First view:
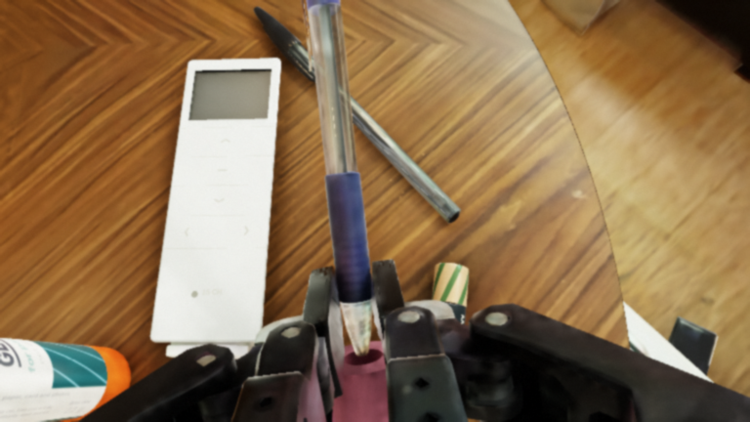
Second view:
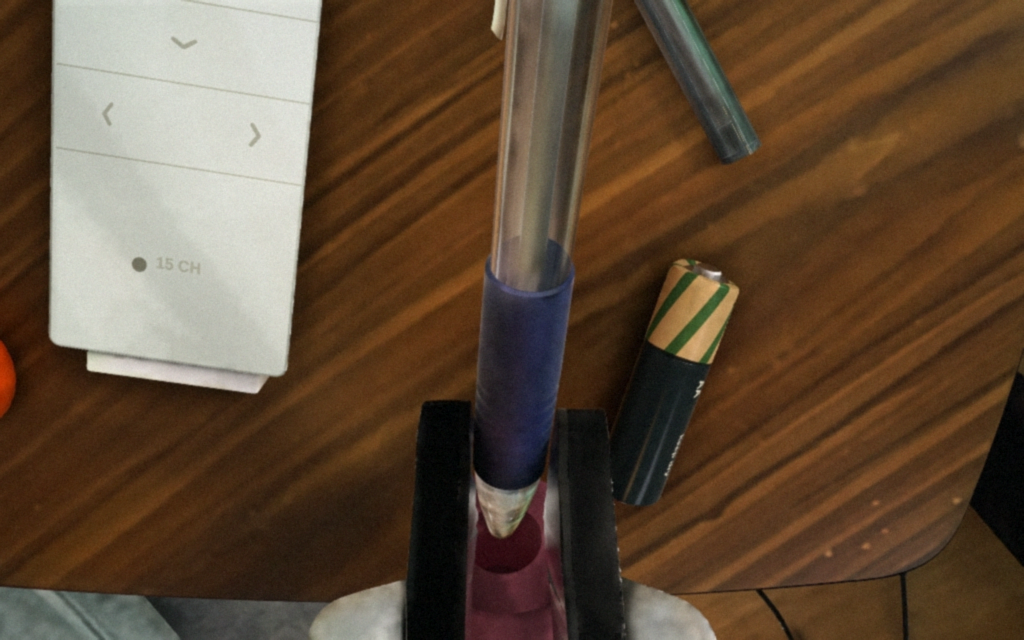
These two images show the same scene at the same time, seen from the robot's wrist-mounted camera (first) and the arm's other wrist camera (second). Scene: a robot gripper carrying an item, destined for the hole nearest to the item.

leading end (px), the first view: (362, 354)
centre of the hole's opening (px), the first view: (363, 356)
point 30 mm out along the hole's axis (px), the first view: (350, 262)
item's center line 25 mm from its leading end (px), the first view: (353, 278)
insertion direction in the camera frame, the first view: [0.13, 0.99, 0.08]
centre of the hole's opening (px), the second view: (503, 538)
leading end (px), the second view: (501, 528)
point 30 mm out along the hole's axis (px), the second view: (510, 407)
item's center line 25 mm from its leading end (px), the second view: (511, 433)
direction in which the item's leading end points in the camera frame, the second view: [-0.07, 0.70, 0.72]
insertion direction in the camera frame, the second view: [-0.04, 0.75, 0.66]
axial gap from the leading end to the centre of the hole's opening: 0.2 mm
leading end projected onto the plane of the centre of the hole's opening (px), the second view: (501, 529)
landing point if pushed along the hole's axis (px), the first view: (362, 354)
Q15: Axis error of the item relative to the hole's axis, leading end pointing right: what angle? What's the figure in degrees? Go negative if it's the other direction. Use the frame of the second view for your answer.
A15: -2
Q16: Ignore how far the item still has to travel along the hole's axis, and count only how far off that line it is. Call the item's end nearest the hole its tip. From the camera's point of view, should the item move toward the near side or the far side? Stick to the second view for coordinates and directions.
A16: Toward the near side.
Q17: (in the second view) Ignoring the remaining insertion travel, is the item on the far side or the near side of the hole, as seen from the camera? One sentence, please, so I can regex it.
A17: It is on the far side.
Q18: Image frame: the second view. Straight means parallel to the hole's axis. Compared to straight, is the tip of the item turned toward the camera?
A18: No
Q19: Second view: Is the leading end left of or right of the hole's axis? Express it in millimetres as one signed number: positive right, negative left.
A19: -0.3
